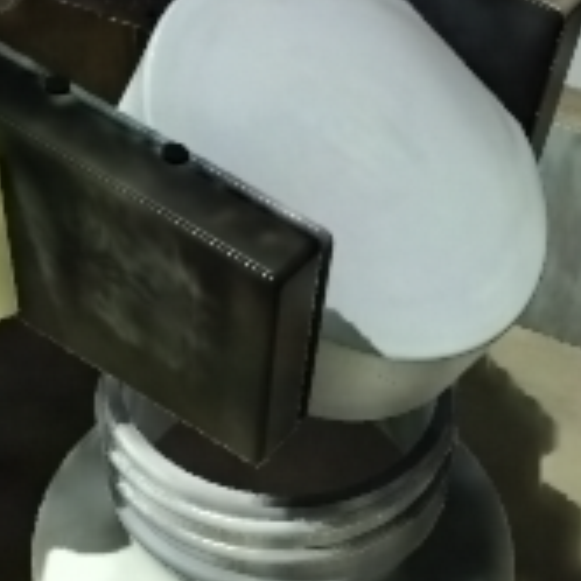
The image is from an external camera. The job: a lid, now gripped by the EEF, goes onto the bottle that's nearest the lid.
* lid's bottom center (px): x=308, y=228
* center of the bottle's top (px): x=284, y=376
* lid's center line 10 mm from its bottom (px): x=355, y=165
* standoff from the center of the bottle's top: 11.2 mm
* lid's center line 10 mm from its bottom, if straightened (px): x=312, y=133
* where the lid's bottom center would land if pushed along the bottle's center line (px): x=304, y=319
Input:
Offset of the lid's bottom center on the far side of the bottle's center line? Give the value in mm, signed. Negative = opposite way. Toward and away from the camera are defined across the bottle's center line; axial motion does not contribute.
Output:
8.5
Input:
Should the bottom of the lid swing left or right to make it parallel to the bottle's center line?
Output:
right
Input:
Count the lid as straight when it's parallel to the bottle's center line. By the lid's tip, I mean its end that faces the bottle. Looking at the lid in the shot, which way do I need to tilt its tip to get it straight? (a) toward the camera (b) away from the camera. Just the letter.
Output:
a
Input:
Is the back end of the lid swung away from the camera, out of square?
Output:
No
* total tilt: 28°
